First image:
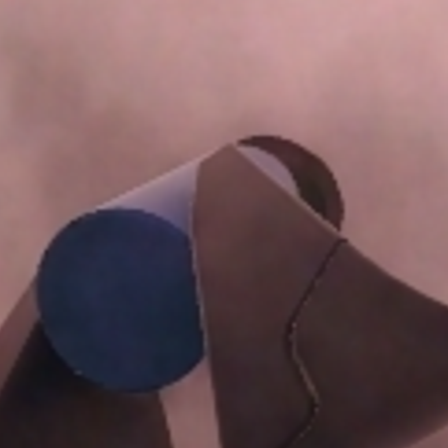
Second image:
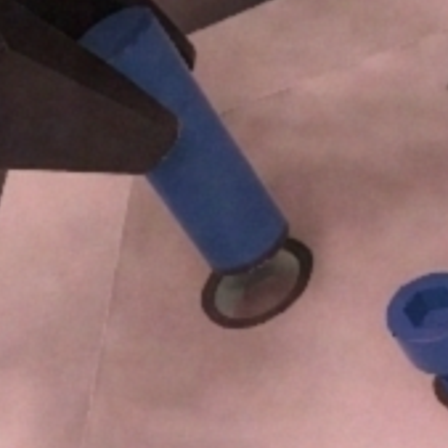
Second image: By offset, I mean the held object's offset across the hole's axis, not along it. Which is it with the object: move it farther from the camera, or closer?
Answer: Move it farther from the camera, 0.8 mm.
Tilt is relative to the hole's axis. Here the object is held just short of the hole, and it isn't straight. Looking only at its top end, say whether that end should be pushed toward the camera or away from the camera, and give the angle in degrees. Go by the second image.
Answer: Toward the camera, 4°
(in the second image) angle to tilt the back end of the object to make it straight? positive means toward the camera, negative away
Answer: +4°
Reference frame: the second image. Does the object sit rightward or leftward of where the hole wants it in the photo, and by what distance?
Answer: Rightward, 3.0 mm
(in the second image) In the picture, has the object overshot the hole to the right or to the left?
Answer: It has overshot to the right.
